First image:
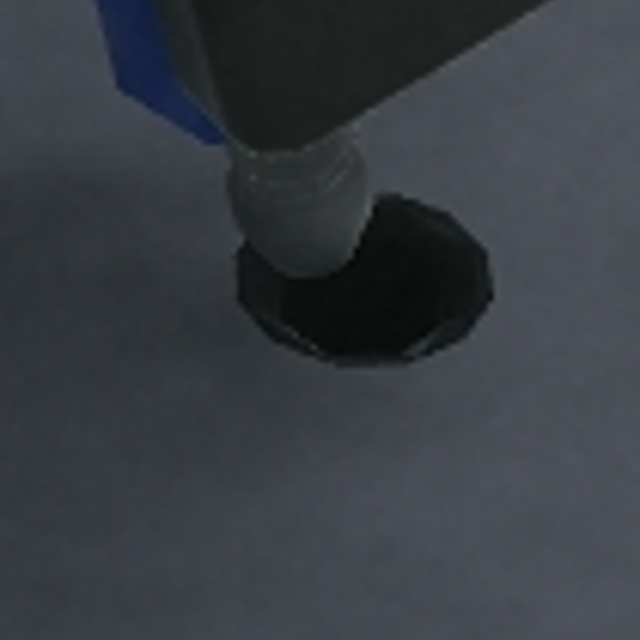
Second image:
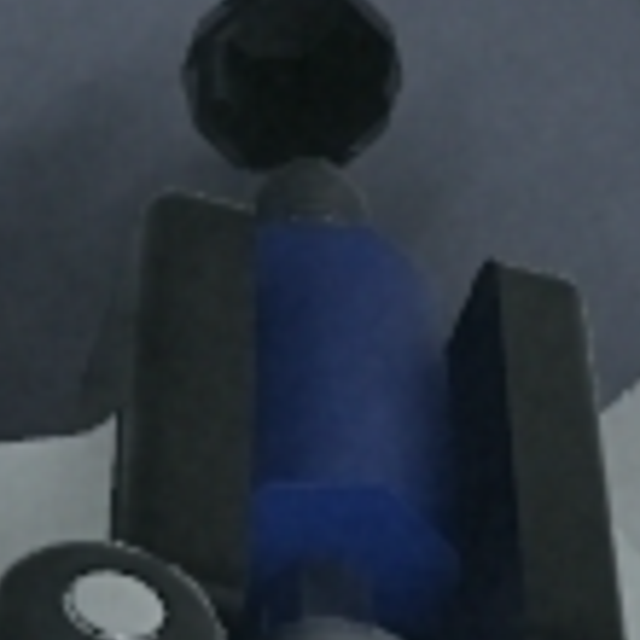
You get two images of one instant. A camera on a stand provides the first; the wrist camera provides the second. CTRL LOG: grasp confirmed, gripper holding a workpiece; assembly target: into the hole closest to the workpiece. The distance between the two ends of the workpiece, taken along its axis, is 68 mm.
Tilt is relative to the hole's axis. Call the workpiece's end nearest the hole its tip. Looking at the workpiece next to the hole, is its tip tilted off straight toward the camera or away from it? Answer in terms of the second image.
Its tip is tilted off toward the camera.
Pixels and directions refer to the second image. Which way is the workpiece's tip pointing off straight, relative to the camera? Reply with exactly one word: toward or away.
toward
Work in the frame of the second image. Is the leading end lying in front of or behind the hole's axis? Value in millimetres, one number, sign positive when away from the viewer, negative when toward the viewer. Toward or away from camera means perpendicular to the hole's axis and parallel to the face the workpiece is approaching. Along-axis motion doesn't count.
6
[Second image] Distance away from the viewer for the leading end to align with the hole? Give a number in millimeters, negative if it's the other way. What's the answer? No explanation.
-6
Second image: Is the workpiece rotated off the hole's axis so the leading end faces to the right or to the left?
right
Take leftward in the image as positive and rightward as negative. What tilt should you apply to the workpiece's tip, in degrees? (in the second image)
4°
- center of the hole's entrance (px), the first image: [363, 276]
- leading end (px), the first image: [311, 247]
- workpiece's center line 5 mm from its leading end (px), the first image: [300, 189]
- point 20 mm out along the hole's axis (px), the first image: [377, 13]
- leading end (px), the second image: [307, 186]
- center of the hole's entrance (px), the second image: [292, 76]
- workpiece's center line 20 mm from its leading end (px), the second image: [311, 347]
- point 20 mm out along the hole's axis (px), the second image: [310, 171]
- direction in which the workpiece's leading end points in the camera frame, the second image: [-0.10, -0.45, 0.89]
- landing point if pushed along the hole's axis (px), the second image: [301, 154]
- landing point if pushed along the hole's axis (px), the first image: [308, 332]
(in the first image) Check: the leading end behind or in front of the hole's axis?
in front
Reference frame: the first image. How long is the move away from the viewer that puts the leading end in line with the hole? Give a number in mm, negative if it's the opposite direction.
5
